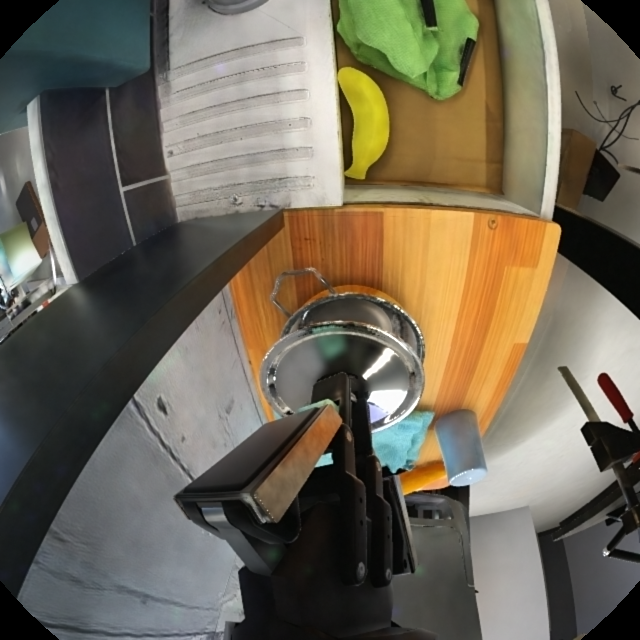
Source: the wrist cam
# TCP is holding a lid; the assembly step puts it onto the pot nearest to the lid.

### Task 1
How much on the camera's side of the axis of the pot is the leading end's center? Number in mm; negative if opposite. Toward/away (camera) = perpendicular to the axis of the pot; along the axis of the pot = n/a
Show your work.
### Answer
Leading end at (341, 387), pot at (351, 359)
Gap along the axis ≈ 25.6 mm
Pushed straight on, it lands at (343, 359)
Its miss has a component of 0.1 px away from the camera
Scale that way ≈ 1.12 px/mm
Offset = 0.1 / 1.12 = 0.1 mm
So: -0.1

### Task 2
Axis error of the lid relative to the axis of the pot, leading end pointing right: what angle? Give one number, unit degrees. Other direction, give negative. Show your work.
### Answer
Leading end at (341, 387)
10 mm back along its center line: (341, 400)
If it were straight, that would be at (340, 400)
The difference has a component of 0.4 px right
At about 1.74 px/mm, that's 0.4 / 1.74 = 0.2 mm
Its rear end leans asin(0.2 / 10) = 1° that way, so its leading end points left
So: -1

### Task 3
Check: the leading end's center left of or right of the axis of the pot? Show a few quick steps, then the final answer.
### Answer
Leading end at (341, 387), pot at (351, 359)
Gap along the axis ≈ 25.6 mm
Pushed straight on, it lands at (343, 359)
Its miss has a component of 7.8 px left
Scale that way ≈ 1.5 px/mm
Offset = 7.8 / 1.5 = 5.2 mm
So: Left

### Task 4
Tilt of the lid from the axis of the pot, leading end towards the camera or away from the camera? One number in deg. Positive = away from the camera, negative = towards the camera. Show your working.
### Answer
If it were straight, the lid would be seen about 47° from end-on
It's seen about 47° from end-on
Its rear end leans 47 - 47 = 0°
So: 0
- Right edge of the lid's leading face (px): (411, 388)
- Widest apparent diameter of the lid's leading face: 141 px
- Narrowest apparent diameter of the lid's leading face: 97 px
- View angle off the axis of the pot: 41°
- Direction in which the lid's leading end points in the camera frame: [0.09, -0.55, 0.83]
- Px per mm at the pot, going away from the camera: 1.1
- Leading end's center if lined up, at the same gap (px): (350, 387)
